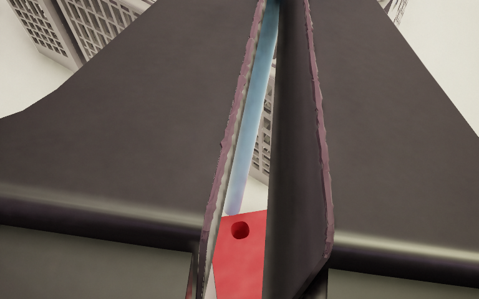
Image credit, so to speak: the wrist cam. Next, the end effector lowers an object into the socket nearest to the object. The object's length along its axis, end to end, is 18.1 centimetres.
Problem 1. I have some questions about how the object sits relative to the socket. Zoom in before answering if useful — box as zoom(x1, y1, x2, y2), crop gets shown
zoom(200, 160, 300, 260)
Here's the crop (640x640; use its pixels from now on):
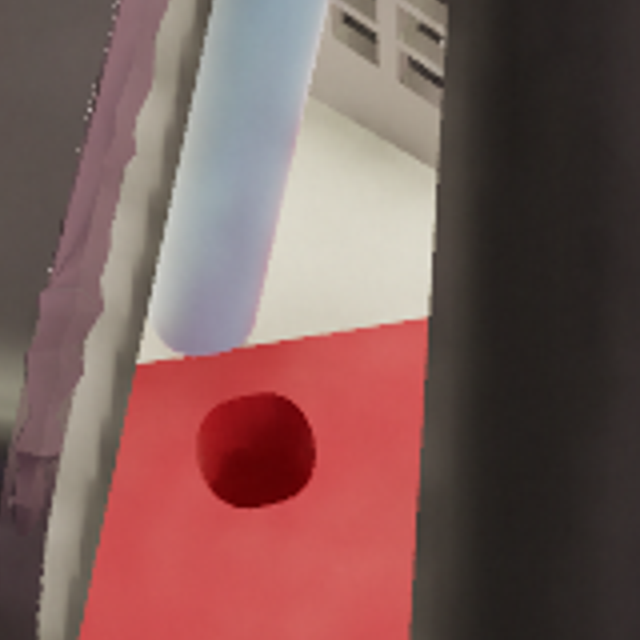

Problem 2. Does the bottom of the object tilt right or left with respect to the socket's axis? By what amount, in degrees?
Left, 6°

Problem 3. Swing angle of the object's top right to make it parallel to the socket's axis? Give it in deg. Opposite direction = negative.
-6

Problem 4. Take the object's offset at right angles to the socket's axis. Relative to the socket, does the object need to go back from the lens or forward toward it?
Forward toward the lens, 7.4 mm.

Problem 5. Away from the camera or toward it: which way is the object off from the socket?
away

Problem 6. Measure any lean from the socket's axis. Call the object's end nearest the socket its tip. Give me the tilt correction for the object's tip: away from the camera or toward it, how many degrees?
Toward the camera, 4°

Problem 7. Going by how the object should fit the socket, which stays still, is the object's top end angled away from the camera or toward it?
The top end is angled 4 degrees toward the camera.
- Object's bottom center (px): (201, 310)
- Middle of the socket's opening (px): (256, 450)
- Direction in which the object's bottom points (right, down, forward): [-0.07, 0.42, 0.91]
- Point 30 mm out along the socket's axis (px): (234, 296)
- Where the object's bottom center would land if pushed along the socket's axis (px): (209, 359)
